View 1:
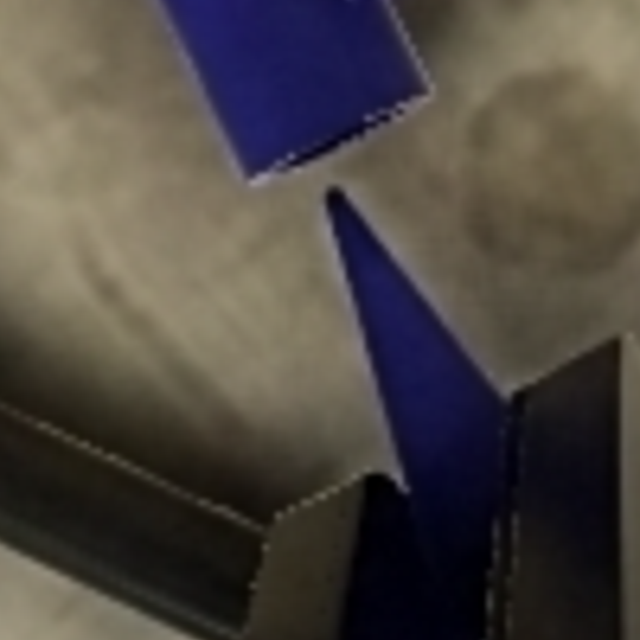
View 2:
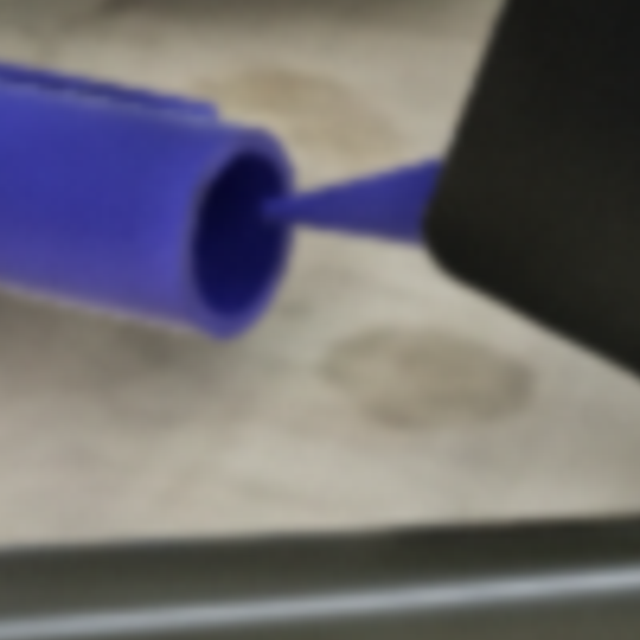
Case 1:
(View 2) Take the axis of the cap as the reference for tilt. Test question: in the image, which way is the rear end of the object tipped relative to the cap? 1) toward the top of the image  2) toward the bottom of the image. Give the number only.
1
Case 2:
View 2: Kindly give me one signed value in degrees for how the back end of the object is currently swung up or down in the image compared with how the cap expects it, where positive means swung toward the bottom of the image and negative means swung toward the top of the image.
-12°
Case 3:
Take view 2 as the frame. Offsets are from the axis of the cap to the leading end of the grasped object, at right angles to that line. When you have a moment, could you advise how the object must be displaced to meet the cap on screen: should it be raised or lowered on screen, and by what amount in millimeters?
Lowered, 1.4 mm
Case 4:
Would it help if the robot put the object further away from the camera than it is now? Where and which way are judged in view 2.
Yes
